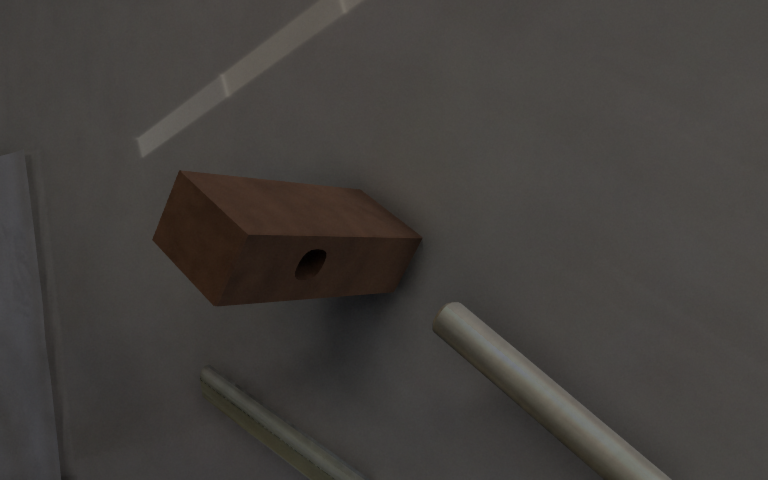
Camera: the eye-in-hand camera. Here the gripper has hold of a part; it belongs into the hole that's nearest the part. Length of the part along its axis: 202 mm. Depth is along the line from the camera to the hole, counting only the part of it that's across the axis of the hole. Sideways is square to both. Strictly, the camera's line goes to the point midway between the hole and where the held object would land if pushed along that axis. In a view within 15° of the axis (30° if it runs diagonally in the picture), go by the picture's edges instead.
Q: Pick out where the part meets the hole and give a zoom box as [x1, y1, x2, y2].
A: [150, 90, 540, 480]
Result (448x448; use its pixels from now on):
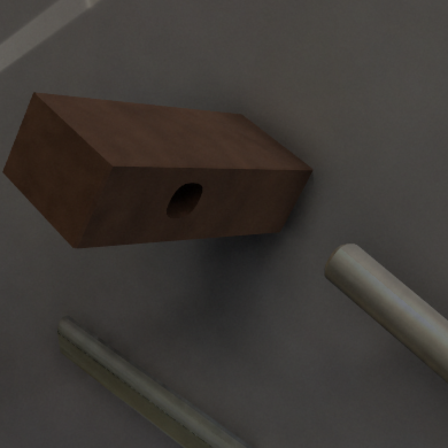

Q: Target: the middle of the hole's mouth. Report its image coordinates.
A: (184, 200)

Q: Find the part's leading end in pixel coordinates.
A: (337, 258)

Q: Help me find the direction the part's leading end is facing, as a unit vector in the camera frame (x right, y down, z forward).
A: [-0.66, -0.53, 0.53]

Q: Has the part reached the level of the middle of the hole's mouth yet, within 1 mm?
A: No

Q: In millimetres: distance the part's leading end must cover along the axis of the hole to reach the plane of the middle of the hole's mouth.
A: 29.1 mm

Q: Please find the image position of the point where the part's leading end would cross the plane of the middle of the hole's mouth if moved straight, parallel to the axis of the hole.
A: (218, 159)

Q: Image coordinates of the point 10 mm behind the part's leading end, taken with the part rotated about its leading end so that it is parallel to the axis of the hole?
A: (385, 297)

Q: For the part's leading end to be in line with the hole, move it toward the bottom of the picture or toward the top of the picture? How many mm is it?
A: 9.3 mm down

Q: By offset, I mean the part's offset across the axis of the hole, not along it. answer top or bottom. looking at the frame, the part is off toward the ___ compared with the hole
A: top
